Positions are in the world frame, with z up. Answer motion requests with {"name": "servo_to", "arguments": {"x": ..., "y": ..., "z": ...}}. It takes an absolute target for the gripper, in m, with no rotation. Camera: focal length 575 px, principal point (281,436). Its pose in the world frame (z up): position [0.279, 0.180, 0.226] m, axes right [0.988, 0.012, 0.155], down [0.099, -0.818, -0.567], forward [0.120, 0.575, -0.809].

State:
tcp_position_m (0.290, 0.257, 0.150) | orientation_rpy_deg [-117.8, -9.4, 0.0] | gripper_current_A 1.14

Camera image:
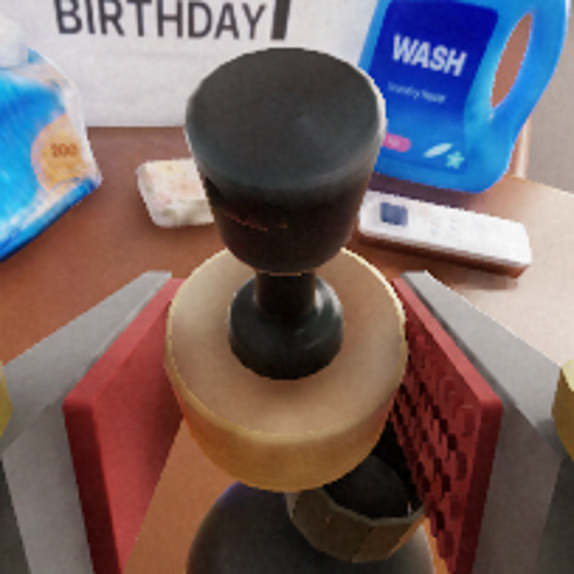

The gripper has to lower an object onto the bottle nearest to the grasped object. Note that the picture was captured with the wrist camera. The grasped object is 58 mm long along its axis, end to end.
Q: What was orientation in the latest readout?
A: [-117.8, -9.4, 0.0]
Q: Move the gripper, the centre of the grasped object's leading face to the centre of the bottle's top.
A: {"name": "servo_to", "arguments": {"x": 0.311, "y": 0.256, "z": 0.135}}
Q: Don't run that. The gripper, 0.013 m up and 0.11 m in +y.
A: {"name": "servo_to", "arguments": {"x": 0.290, "y": 0.367, "z": 0.163}}
